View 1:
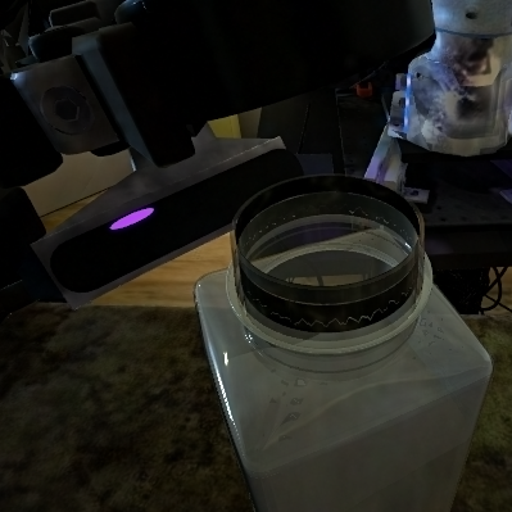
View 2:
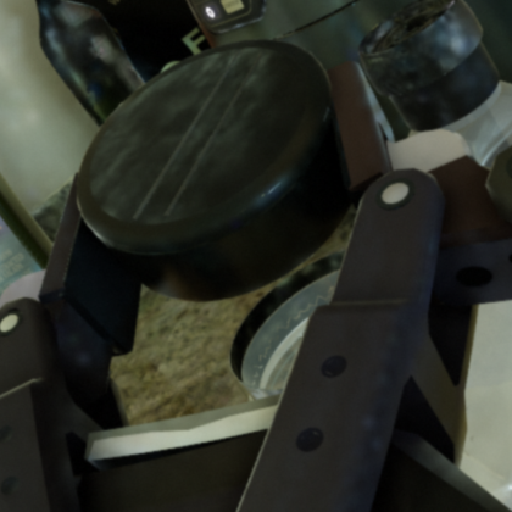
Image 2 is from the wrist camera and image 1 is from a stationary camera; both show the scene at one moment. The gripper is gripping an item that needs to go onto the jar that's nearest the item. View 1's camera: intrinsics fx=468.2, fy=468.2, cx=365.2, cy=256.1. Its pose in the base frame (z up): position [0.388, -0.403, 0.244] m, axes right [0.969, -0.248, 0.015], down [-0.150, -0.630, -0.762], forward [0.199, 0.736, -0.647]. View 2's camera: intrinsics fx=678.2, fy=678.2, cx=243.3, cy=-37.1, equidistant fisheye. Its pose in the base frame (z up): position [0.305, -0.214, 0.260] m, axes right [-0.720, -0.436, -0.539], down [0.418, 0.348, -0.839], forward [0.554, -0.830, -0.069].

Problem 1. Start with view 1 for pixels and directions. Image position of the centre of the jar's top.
(328, 222)
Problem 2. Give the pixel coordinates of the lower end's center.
(300, 72)
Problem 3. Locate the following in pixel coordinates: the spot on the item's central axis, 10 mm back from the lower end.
(282, 18)
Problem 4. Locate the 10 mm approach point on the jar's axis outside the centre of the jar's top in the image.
(326, 188)
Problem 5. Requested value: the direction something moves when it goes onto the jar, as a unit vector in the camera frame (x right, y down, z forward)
[-0.01, 0.76, 0.65]
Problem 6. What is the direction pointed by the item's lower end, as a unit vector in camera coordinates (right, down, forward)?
[0.29, 0.83, 0.48]
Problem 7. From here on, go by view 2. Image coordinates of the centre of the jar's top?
(314, 314)
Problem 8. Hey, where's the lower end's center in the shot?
(237, 192)
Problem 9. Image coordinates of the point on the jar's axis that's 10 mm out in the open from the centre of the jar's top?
(291, 284)
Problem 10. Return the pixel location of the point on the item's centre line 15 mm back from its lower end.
(203, 143)
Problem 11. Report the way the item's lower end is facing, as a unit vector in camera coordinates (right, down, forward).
[0.43, 0.81, 0.40]
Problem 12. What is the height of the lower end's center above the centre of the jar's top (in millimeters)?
37.2 mm
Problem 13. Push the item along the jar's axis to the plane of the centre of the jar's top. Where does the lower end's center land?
(327, 314)
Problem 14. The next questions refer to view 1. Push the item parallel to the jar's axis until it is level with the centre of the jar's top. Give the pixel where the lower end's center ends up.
(311, 223)
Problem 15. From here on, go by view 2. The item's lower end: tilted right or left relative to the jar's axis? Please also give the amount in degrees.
0°
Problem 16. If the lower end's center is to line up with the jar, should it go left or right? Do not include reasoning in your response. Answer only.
left
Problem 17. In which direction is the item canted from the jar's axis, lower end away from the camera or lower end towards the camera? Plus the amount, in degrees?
away, 20°
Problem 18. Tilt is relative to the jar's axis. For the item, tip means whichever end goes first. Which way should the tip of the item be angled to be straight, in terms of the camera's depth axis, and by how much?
Toward the camera, 20°
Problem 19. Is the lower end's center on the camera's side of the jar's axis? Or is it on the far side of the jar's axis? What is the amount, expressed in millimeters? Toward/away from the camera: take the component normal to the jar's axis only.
camera's side, 3.4 mm
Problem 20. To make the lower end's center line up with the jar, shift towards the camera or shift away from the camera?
away
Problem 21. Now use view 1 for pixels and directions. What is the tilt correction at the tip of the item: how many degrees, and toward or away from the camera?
12° away from the camera
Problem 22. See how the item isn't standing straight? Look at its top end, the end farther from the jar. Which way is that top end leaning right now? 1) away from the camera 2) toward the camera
1
